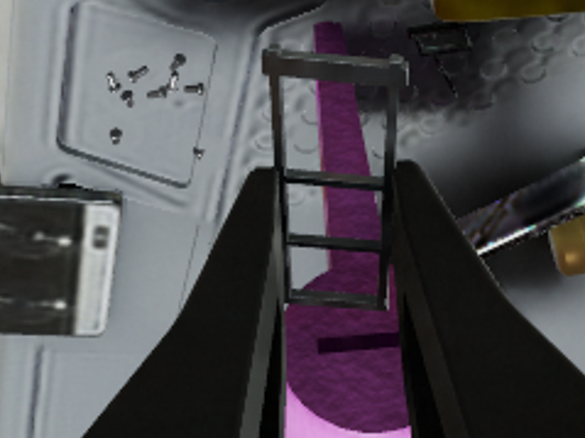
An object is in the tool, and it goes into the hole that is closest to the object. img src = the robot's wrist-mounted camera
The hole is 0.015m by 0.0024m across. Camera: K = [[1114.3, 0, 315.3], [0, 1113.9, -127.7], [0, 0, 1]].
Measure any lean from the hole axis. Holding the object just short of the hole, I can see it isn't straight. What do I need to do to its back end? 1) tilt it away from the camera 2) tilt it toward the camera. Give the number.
2
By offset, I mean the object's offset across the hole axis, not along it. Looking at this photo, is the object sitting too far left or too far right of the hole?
It's sitting too far left.
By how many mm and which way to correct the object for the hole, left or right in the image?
5 mm right
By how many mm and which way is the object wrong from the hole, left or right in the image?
5 mm left
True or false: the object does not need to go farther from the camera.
False
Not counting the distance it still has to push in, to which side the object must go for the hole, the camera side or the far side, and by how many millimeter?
To the far side, 4 mm.
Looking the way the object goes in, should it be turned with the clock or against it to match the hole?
Against it
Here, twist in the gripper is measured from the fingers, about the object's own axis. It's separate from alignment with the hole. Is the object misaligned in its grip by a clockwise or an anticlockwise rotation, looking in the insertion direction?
Clockwise
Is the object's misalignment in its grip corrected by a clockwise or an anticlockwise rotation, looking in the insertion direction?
Anticlockwise
